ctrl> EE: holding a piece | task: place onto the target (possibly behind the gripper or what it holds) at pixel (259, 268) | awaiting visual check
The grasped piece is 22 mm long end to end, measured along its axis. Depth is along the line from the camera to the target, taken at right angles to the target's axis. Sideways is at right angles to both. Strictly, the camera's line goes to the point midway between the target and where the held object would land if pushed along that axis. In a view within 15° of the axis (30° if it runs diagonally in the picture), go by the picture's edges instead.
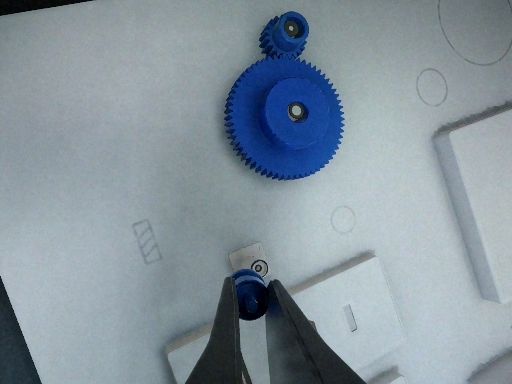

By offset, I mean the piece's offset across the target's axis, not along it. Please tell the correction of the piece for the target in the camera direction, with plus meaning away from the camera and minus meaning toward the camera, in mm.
+12.0 mm

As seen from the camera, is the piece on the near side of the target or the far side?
near

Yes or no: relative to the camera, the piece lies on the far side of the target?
No

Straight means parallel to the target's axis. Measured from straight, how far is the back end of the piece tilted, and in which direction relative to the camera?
7°, toward the camera

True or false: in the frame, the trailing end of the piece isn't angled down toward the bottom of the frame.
False

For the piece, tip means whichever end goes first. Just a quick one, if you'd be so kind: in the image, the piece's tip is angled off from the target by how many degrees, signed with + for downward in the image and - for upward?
-8°

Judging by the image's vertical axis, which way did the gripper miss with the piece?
Down

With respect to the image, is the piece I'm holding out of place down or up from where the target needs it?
down
